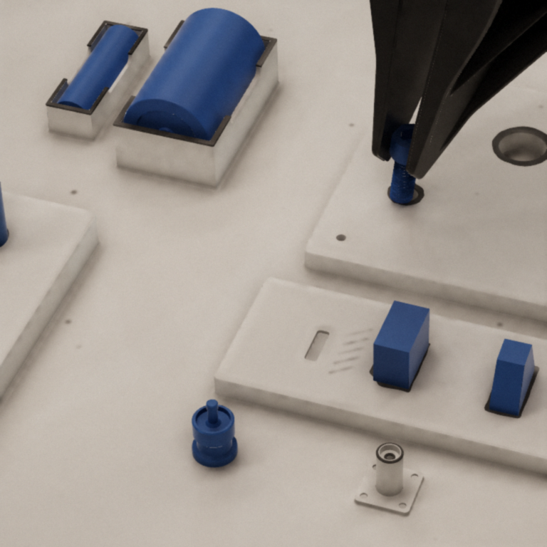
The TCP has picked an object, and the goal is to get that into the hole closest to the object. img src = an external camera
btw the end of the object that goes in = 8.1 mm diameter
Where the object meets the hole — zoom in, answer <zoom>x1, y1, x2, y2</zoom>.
<zoom>330, 90, 470, 230</zoom>
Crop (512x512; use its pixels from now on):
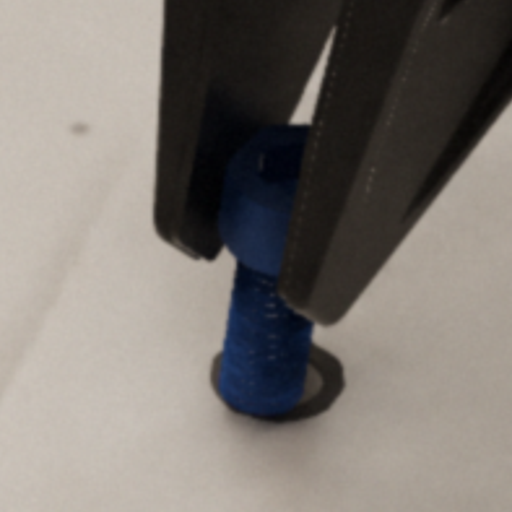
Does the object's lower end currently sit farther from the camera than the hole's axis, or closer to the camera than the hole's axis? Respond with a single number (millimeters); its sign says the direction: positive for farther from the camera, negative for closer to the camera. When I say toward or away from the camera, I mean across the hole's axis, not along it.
-3.3
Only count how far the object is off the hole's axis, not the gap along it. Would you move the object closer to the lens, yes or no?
No
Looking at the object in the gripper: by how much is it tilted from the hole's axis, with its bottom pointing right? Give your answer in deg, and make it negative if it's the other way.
-6
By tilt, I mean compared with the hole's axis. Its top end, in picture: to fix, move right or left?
left
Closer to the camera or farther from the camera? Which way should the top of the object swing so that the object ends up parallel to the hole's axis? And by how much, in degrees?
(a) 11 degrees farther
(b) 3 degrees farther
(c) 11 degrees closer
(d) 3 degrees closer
b
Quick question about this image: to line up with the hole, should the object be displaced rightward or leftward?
It should be displaced rightward.
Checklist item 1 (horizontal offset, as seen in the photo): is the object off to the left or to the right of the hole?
Left
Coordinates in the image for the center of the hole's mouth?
(277, 377)
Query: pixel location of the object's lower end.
(260, 391)
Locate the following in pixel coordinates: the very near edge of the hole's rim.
(276, 408)
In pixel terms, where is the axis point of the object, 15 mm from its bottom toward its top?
(277, 277)
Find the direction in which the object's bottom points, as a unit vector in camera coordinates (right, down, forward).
[-0.07, 0.69, 0.72]
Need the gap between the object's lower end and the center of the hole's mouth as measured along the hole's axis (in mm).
1.1
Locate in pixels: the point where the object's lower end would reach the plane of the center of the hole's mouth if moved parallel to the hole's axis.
(260, 399)
